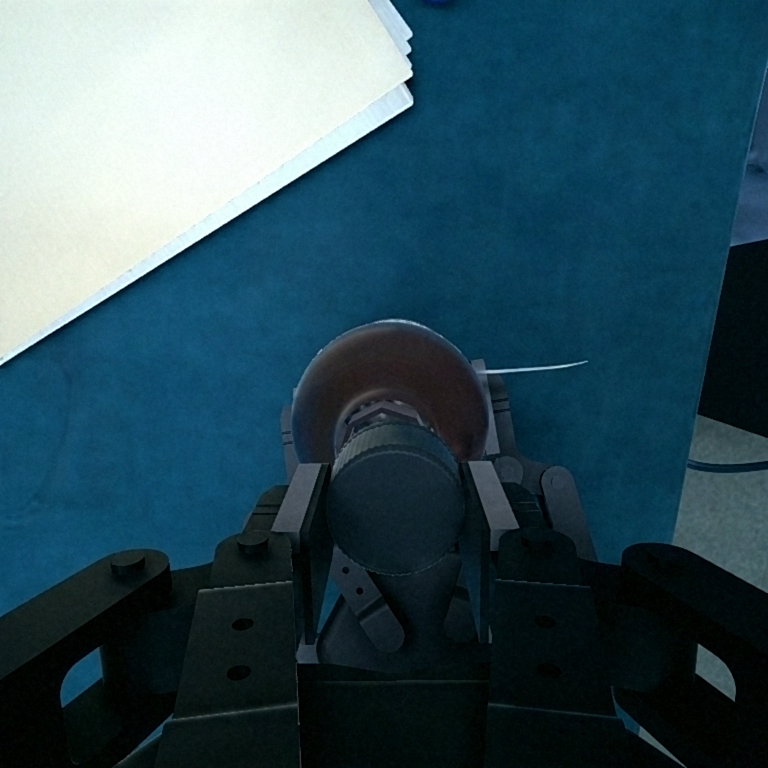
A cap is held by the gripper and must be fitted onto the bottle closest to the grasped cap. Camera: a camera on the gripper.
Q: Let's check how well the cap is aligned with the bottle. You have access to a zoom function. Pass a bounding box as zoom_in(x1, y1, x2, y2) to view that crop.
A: zoom_in(270, 350, 490, 570)
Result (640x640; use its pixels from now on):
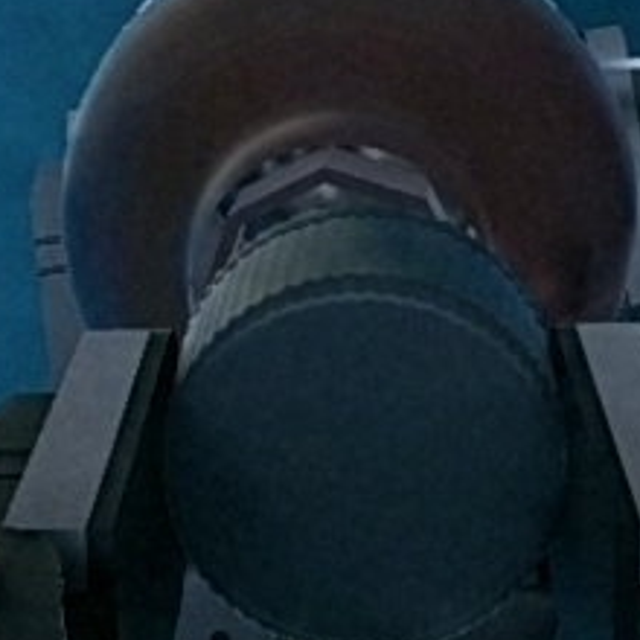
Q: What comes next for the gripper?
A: Tilt the cap's tail end 7.1° toward the top of the picture, pivoting on its leading end. Move the cap 0.0026 m left and 0.0031 m toward the top of the picture. Then guide it straight on.
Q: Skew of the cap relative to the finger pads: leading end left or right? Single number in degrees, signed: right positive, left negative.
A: +0.5
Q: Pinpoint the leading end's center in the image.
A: [365, 380]
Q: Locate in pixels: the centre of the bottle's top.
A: [337, 304]
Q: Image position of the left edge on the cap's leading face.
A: [180, 379]
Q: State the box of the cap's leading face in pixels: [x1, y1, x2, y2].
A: [180, 201, 552, 552]
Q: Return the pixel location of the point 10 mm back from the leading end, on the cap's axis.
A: [364, 428]
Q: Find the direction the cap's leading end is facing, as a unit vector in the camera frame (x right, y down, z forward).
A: [0.02, -0.22, 0.97]
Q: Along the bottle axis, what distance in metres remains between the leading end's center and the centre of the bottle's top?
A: Unclear when looking along the axis: probably 0.0050 to 0.0240 m. A side view would help.
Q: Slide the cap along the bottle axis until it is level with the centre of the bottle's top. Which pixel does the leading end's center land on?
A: [367, 340]
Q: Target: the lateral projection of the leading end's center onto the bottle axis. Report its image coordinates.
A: [333, 342]
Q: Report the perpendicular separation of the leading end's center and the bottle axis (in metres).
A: 0.0041
